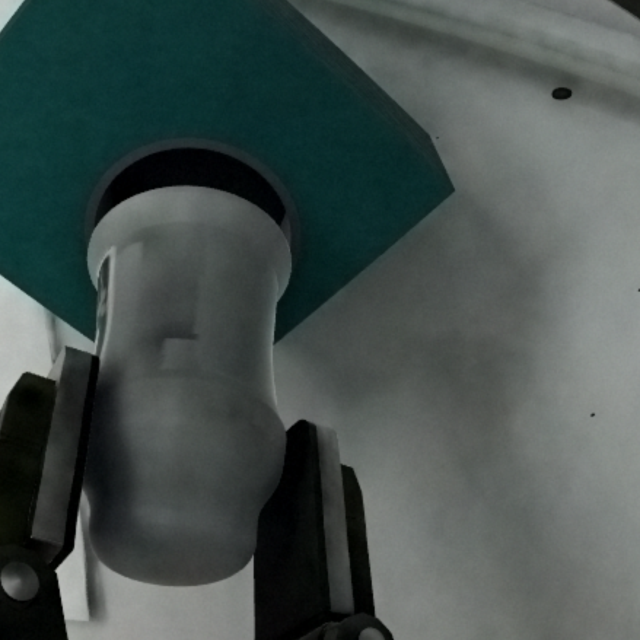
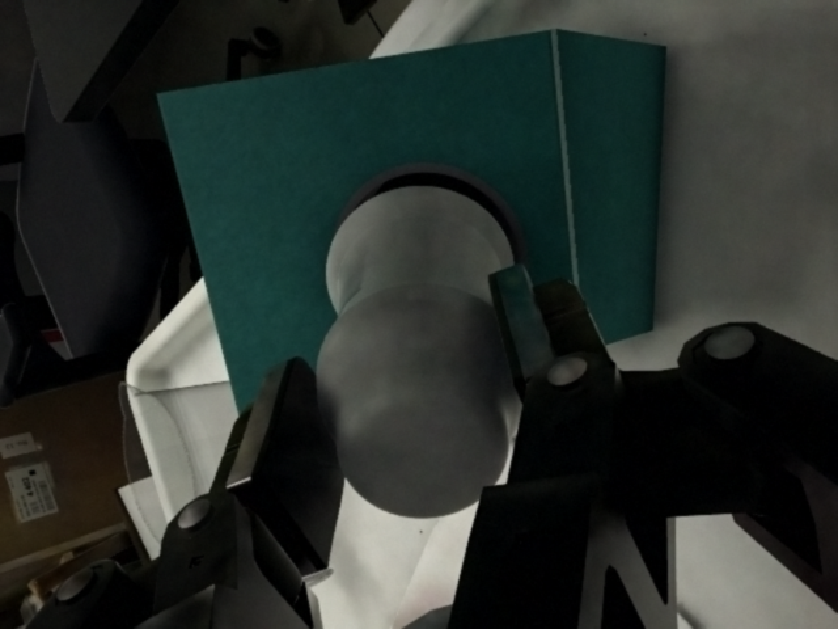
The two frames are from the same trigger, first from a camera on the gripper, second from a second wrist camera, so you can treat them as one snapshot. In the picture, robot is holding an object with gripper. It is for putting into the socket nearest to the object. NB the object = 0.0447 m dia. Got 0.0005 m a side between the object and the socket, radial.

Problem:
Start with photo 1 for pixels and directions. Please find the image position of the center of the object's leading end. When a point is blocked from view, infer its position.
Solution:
x=189, y=261
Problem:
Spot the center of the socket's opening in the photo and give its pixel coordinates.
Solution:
x=191, y=238
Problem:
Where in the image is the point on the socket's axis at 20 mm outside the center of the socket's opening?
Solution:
x=183, y=286
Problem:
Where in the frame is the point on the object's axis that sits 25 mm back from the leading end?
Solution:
x=183, y=351
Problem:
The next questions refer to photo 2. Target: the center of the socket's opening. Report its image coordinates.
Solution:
x=427, y=263
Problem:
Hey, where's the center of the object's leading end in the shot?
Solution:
x=420, y=274
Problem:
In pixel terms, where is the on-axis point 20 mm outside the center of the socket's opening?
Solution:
x=411, y=288
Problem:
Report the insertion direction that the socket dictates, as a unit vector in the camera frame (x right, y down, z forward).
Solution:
[0.20, -0.35, 0.91]
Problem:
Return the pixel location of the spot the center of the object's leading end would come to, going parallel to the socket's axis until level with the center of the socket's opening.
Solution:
x=428, y=261
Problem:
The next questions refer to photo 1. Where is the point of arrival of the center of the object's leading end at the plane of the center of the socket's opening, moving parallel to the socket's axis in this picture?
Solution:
x=193, y=238
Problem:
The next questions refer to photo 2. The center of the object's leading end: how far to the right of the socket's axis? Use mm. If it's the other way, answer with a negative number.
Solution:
0.1
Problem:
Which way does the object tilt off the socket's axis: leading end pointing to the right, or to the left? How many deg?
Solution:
12° left
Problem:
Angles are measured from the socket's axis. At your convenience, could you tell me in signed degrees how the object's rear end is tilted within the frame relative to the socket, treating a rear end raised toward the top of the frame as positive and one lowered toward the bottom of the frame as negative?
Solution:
-7°
